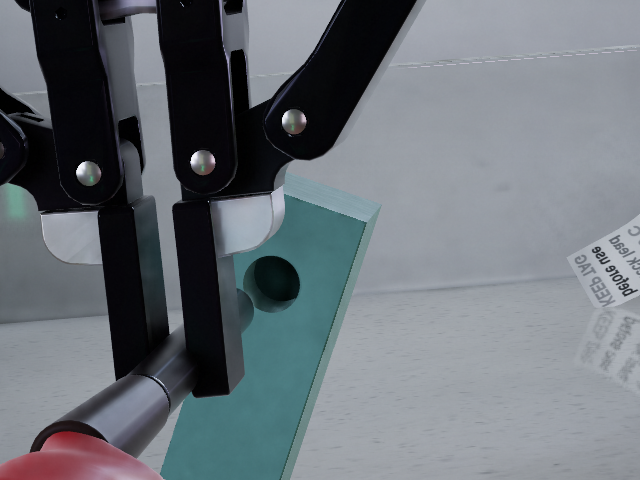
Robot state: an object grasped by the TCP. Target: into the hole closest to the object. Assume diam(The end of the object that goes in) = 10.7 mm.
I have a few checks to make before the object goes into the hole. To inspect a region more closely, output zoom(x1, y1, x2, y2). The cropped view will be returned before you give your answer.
zoom(180, 210, 350, 380)
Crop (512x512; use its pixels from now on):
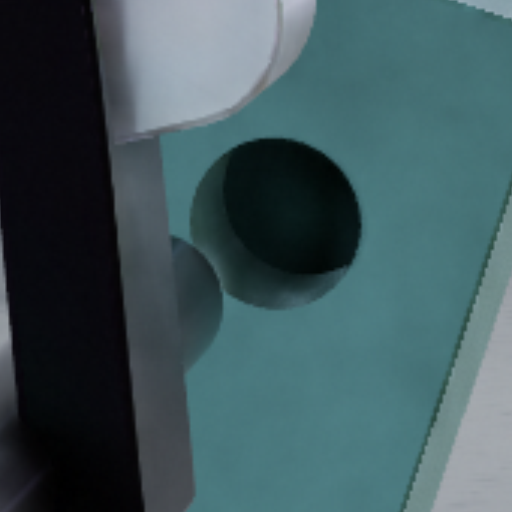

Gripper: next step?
Shift the object 4.1 mm right. Then guide it straight in.

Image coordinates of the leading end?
[155, 299]

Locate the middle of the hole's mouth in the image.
[275, 223]

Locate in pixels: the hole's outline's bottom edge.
[275, 309]

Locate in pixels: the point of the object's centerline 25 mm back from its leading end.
[98, 356]

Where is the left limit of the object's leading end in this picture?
[85, 297]

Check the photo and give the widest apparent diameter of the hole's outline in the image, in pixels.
174 px

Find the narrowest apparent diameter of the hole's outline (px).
168 px

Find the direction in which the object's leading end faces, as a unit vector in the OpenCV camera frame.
[0.12, -0.13, 0.98]

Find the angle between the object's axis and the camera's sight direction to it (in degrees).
13°

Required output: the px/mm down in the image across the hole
12.8

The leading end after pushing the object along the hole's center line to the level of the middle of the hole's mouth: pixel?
[223, 231]

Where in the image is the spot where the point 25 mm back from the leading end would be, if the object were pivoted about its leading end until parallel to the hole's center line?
[95, 358]
